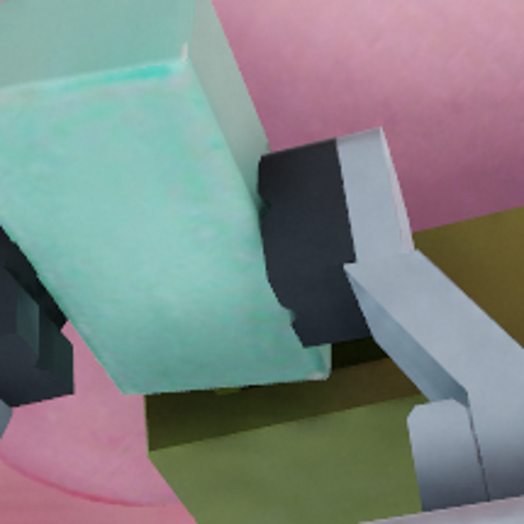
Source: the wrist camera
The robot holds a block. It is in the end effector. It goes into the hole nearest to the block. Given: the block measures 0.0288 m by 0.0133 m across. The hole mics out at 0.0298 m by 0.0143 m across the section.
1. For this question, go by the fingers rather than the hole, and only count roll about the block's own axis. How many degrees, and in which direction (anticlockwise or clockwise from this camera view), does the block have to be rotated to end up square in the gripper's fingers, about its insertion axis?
7°, anticlockwise
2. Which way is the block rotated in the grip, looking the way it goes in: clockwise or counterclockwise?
clockwise
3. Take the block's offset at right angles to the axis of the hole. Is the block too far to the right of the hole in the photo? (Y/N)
N
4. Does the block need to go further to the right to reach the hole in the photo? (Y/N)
Y
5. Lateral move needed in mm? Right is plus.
12 mm
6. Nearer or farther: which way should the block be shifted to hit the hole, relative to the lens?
Farther
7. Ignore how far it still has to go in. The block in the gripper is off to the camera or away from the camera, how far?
To the camera, 1 mm.
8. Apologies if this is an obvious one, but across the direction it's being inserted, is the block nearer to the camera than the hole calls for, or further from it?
nearer
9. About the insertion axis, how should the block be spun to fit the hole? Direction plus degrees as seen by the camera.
CCW 9°
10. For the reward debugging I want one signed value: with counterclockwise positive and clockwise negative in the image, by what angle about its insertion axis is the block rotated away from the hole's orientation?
-9°
